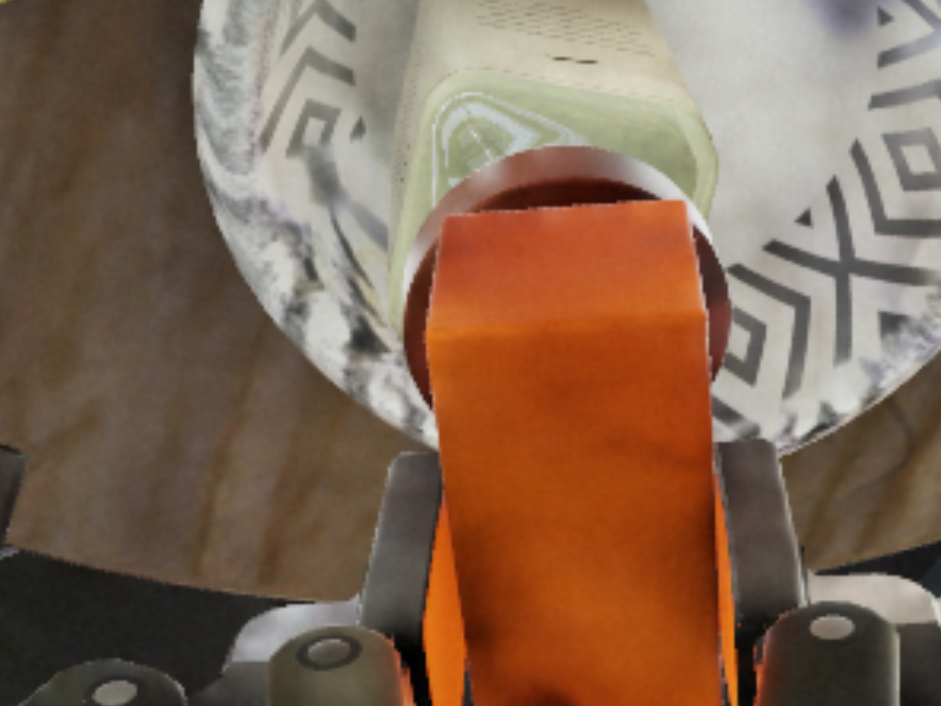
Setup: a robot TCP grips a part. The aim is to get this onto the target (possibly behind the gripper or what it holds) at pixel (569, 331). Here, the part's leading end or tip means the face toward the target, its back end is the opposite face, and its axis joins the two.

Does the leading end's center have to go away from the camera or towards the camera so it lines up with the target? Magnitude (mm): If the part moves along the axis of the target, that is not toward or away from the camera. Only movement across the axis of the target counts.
3.1 mm towards

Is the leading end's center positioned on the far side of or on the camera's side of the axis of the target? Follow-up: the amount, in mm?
3.1 mm to the far side

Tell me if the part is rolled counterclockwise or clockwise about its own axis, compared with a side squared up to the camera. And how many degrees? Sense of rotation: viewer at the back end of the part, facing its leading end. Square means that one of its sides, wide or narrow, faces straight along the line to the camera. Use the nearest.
3° counterclockwise

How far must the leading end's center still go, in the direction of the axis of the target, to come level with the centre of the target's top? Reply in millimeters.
18.4 mm

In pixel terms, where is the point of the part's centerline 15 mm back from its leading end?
(583, 491)

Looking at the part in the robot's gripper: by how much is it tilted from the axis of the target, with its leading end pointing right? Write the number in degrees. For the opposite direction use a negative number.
5

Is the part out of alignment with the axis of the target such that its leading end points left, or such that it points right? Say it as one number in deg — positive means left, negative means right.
-5

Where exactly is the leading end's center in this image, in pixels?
(581, 423)
